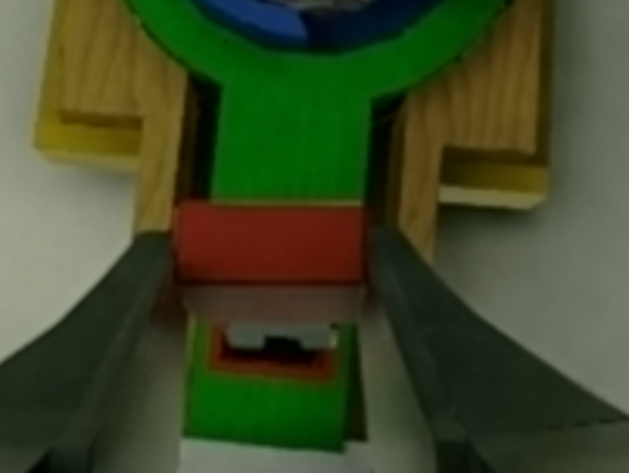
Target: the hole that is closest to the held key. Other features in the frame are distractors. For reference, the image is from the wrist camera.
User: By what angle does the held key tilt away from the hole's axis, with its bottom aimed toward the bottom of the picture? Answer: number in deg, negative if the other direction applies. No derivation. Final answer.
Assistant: 9

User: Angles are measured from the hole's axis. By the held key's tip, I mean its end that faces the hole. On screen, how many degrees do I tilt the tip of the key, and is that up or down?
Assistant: 9°, up

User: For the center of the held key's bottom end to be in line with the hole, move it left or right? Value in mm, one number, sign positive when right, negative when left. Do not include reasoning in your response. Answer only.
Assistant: -1.6

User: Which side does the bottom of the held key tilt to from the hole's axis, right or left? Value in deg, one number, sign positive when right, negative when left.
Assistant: 2

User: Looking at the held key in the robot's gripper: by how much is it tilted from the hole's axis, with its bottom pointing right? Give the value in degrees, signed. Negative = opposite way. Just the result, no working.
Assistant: 2

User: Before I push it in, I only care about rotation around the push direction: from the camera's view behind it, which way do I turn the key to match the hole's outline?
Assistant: Clockwise

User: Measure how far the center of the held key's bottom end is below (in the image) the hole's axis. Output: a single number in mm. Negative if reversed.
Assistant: -0.4

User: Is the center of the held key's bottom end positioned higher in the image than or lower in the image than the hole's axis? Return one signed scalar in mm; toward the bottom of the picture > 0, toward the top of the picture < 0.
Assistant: -0.4

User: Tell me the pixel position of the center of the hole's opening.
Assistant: (273, 345)

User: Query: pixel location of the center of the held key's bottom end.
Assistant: (283, 336)

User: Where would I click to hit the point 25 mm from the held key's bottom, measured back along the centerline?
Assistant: (278, 298)

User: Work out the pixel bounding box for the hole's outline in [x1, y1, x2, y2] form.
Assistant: [222, 322, 324, 367]

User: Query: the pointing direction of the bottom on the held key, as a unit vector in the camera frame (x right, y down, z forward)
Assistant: [0.03, 0.43, 0.90]

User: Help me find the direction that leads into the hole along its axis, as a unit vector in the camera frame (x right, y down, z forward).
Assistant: [0.00, 0.28, 0.96]

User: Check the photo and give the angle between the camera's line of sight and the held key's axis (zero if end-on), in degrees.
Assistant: 12

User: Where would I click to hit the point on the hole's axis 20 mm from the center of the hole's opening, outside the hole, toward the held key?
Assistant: (273, 341)

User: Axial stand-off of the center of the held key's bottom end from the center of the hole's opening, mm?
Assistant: Can't tell exactly when looking along the axis: roughly 24 to 46 mm. A look from the side would help.

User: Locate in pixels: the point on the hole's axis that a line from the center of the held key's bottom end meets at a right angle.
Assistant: (273, 338)

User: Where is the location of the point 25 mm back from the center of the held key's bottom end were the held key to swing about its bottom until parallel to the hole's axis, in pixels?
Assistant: (284, 328)

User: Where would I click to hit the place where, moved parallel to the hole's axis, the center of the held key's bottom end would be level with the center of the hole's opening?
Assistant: (282, 343)
